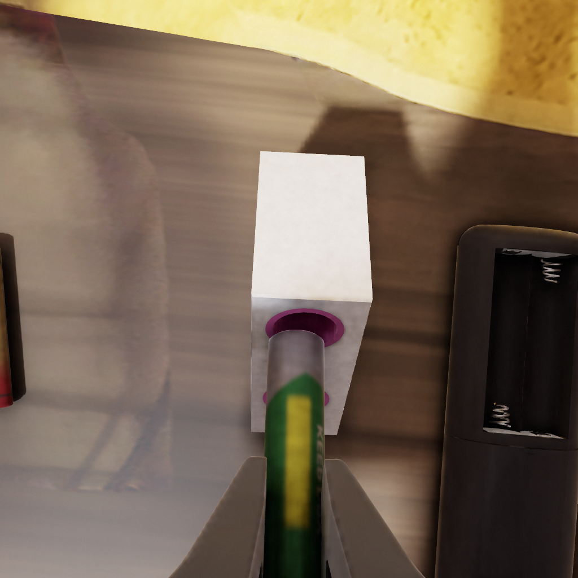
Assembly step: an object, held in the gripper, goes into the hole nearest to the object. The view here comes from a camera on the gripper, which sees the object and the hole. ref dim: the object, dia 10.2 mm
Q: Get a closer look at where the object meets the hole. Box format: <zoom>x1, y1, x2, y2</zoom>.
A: <zoom>180, 260, 470, 550</zoom>
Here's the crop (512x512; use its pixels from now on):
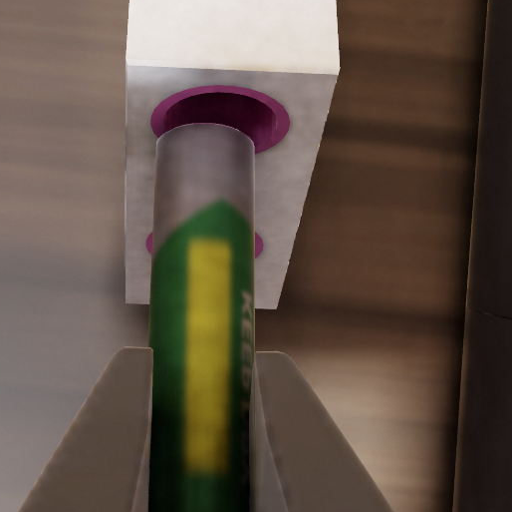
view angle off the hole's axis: 58°
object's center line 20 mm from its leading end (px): (201,328)
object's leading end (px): (205,141)
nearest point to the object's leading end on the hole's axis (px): (220,130)
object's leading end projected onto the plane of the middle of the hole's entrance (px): (205,135)
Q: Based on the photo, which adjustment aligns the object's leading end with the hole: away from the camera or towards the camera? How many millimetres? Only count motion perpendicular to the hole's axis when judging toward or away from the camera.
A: 2.3 mm towards
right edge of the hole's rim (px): (277,124)
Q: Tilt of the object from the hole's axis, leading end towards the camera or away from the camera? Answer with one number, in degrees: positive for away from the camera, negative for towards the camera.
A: -5
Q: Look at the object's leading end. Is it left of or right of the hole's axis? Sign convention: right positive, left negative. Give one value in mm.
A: -1.5
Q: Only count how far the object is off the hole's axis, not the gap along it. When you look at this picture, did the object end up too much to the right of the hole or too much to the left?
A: left
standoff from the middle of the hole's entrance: 0.8 mm
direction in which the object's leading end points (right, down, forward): [0.02, -0.87, 0.50]
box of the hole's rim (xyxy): [162, 92, 277, 152]
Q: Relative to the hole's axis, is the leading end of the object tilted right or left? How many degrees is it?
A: 0°
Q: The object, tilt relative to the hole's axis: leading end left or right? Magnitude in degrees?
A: 0°
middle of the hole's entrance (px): (220,123)
